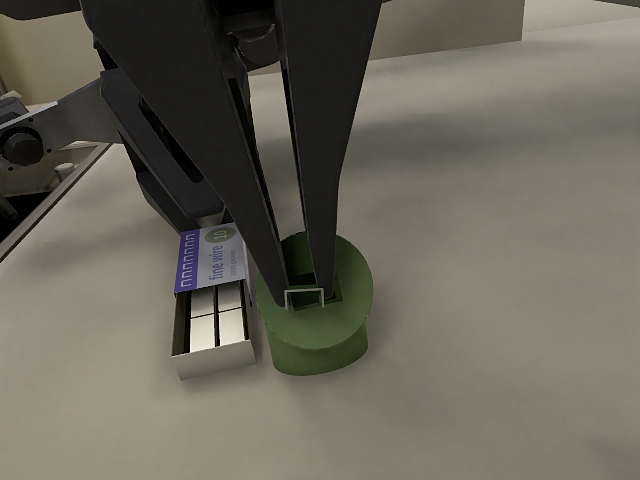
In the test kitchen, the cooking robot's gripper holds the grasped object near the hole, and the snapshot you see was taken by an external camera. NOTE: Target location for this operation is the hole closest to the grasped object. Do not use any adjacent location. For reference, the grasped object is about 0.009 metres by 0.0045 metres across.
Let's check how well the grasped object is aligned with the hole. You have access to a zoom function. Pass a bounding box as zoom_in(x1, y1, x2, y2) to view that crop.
zoom_in(250, 220, 370, 340)
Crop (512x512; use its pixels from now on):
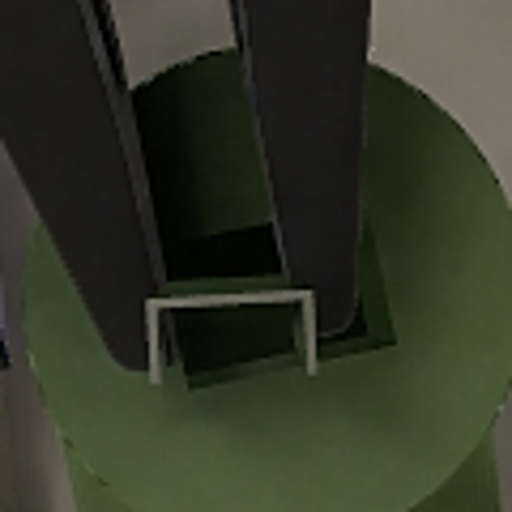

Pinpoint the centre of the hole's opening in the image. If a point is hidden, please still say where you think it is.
(278, 295)

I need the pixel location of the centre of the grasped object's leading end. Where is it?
(231, 311)

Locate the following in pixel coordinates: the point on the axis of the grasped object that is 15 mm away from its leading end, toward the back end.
(231, 325)

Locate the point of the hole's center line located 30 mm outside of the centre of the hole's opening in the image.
(325, 309)

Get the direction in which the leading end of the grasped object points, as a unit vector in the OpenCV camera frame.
[-0.03, 0.06, 1.00]

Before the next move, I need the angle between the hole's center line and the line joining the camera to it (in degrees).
5

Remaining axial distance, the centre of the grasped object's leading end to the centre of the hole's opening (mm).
Hard to tell when looking along the axis: about 0 to 11 mm. A side view would settle it.

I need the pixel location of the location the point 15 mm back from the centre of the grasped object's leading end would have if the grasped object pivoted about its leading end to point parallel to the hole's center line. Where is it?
(247, 319)

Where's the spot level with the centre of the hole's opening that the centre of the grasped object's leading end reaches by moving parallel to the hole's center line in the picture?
(230, 311)

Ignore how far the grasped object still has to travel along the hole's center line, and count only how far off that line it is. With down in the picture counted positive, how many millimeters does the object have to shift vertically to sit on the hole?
-1.0 mm

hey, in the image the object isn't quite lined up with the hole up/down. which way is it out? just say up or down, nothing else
down

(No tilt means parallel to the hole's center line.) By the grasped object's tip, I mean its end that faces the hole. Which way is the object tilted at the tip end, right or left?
Right

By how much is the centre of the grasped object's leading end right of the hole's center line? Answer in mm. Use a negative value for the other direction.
-3.2

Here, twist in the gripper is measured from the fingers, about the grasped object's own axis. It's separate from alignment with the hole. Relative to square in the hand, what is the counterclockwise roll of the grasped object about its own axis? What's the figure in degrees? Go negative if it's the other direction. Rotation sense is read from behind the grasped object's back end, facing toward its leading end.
-9

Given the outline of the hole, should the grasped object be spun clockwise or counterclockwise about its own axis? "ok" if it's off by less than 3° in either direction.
counterclockwise

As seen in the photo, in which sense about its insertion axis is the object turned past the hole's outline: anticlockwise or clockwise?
clockwise
